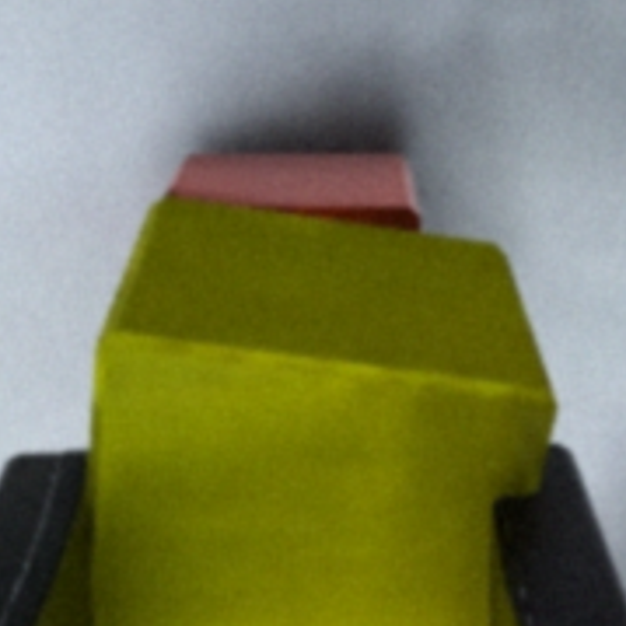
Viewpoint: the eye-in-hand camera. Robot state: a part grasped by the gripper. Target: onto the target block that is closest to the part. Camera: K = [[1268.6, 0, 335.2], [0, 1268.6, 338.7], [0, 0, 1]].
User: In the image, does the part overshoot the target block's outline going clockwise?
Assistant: Yes.
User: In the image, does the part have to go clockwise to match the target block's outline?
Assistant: No.
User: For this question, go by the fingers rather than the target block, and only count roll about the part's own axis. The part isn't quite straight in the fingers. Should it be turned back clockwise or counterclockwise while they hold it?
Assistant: It should be turned back counterclockwise, 10 degrees.
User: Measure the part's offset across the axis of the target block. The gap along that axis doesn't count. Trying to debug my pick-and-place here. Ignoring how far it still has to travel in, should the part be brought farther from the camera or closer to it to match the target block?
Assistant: Farther
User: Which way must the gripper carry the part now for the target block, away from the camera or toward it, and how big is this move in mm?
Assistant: Away from the camera, 7.5 mm.
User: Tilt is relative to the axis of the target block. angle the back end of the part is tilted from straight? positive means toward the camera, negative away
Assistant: -5°
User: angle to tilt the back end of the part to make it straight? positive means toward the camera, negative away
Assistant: +5°
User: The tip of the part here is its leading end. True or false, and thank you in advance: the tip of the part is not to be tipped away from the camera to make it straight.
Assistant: False
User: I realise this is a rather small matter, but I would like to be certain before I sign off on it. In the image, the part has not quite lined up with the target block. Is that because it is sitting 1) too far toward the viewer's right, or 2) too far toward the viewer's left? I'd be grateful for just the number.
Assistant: 1
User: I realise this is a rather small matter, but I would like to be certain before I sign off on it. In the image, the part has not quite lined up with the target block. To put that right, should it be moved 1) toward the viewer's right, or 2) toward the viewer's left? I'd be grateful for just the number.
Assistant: 2
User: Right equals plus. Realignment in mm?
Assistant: -2.5 mm
